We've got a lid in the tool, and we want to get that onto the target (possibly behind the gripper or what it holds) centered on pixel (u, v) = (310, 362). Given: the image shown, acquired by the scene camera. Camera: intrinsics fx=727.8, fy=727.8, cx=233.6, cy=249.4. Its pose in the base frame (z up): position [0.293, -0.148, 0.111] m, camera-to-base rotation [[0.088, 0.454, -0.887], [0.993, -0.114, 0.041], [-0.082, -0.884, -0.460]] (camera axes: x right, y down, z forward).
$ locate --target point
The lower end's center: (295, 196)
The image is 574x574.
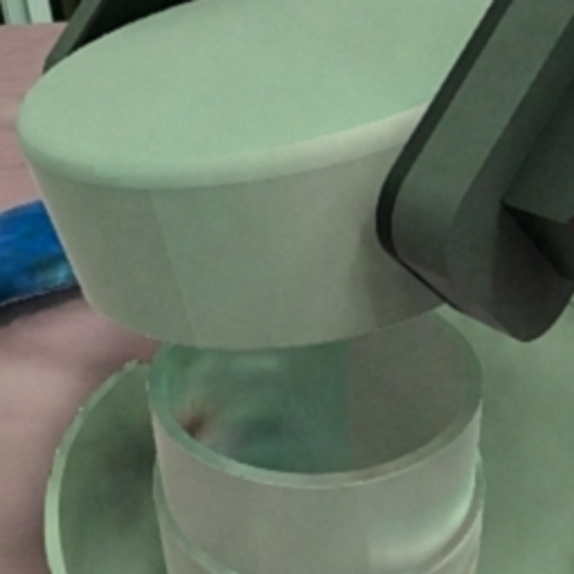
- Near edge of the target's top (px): (317, 487)
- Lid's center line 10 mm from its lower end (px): (280, 119)
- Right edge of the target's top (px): (480, 357)
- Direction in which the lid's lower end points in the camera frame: [0.21, 0.82, 0.53]
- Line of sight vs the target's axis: 53 degrees
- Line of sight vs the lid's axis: 61 degrees
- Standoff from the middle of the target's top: 26 mm
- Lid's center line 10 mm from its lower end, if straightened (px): (291, 115)
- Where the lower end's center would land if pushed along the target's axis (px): (303, 370)
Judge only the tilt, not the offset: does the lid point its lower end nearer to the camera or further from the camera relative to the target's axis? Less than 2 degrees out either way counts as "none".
Further
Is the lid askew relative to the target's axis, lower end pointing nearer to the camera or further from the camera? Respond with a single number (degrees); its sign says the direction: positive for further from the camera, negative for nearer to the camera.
5
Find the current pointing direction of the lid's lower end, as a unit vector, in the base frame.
[-0.08, 0.14, -0.99]
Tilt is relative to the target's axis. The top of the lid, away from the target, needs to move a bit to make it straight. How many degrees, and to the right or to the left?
7° to the right
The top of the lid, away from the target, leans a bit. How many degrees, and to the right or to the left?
7° to the left
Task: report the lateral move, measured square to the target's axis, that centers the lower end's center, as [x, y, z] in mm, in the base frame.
[-1.6, 1.3, 0.0]
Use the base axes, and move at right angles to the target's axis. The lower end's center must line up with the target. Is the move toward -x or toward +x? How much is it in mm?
2 mm -x
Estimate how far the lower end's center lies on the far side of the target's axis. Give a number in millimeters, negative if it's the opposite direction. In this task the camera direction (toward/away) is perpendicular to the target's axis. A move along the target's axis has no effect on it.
-2
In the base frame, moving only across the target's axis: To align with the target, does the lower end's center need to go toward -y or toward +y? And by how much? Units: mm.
1 mm +y
